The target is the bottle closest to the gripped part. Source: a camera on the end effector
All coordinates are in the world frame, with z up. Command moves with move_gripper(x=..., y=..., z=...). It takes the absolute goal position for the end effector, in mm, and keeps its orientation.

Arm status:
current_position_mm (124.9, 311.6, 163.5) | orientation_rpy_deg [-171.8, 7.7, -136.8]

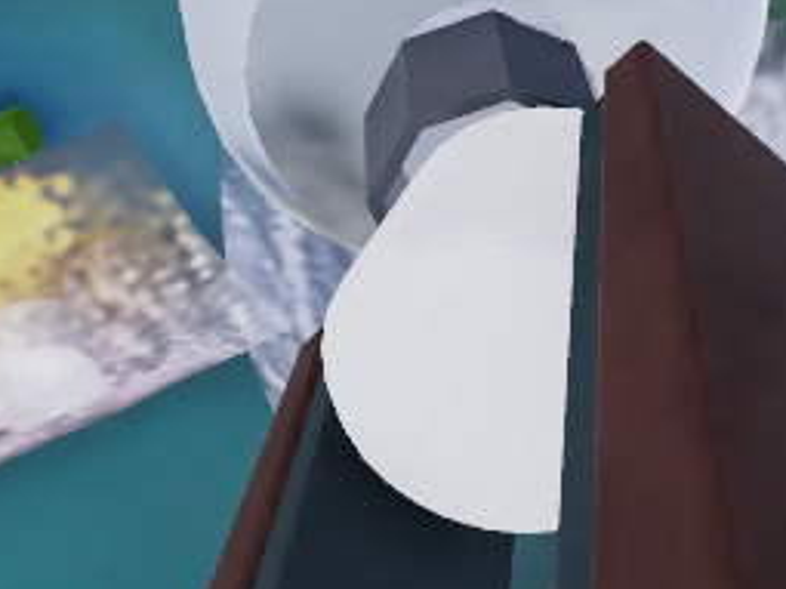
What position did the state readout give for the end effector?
(124.9, 311.6, 163.5)
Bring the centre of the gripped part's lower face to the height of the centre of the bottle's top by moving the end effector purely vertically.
move_gripper(x=124.9, y=311.6, z=156.5)
